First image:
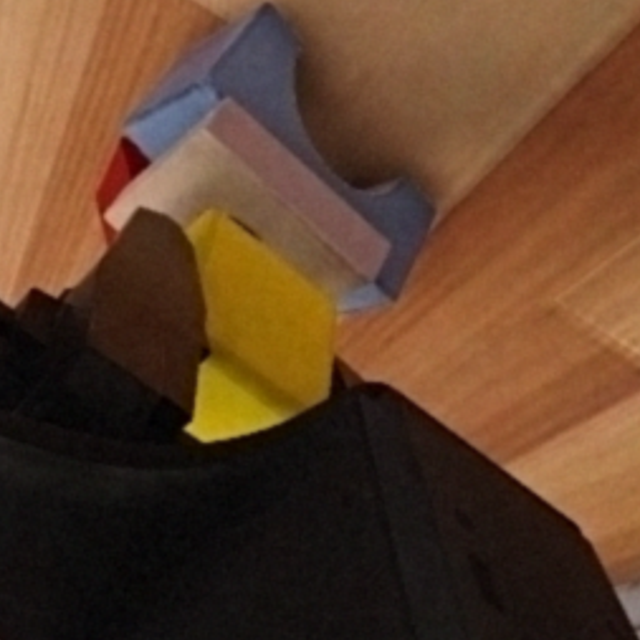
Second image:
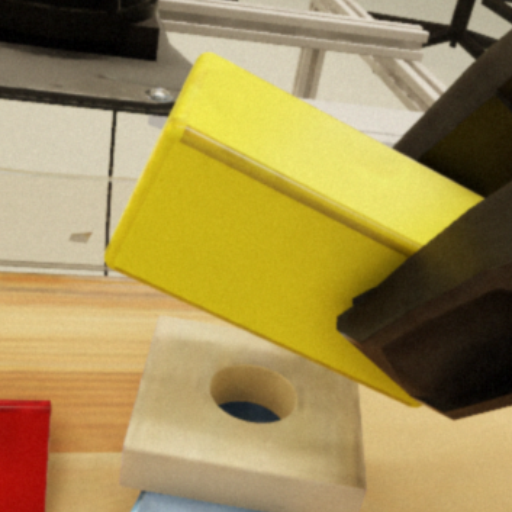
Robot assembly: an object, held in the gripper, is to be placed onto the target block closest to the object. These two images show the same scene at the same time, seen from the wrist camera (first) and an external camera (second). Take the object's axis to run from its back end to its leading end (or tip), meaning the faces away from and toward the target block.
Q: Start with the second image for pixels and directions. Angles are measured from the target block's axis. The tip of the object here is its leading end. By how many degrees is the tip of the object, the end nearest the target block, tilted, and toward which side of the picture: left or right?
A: 18.0° to the left
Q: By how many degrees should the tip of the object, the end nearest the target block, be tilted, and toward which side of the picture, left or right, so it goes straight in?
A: 18.0° to the right
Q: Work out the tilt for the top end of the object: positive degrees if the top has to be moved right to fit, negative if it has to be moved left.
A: -18.0°
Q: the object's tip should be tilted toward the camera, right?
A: yes
